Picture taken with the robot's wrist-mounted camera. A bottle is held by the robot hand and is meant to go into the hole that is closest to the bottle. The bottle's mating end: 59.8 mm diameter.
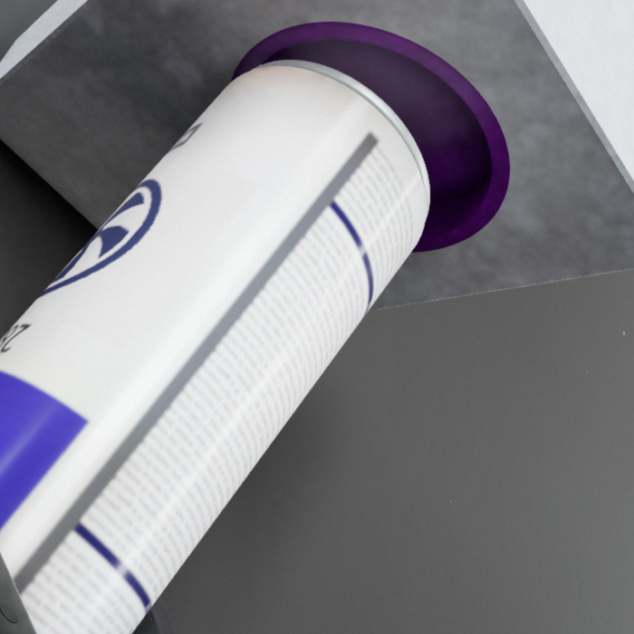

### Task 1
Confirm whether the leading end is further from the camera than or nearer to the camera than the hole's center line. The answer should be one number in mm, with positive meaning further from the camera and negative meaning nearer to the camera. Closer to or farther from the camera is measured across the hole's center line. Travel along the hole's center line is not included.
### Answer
+4.7
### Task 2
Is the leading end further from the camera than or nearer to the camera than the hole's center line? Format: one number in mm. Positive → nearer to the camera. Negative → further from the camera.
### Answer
-4.7
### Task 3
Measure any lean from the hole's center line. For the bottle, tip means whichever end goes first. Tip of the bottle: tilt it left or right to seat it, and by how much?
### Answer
Left by 8°
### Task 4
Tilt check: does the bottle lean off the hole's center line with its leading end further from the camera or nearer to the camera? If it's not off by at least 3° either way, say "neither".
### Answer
neither
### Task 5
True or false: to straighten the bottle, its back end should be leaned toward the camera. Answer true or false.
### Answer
false
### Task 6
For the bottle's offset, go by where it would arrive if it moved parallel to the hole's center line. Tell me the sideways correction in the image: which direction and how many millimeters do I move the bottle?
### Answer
Right, 6.2 mm
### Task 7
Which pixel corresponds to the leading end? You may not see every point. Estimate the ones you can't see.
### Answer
x=322, y=166
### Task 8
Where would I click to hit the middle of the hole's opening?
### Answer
x=359, y=152
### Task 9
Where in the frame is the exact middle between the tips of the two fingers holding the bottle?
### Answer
x=14, y=504
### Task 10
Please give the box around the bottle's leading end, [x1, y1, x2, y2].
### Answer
[224, 58, 431, 257]
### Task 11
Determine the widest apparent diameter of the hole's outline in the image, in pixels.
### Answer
264 px
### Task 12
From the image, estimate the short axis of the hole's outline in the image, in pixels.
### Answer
185 px
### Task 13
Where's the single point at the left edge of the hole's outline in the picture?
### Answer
x=244, y=90
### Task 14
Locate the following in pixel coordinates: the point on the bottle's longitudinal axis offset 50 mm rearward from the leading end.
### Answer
x=207, y=309
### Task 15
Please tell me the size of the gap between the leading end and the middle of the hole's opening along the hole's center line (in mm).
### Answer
5.0 mm
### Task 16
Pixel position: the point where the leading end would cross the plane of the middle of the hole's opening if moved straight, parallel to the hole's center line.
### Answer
x=330, y=151
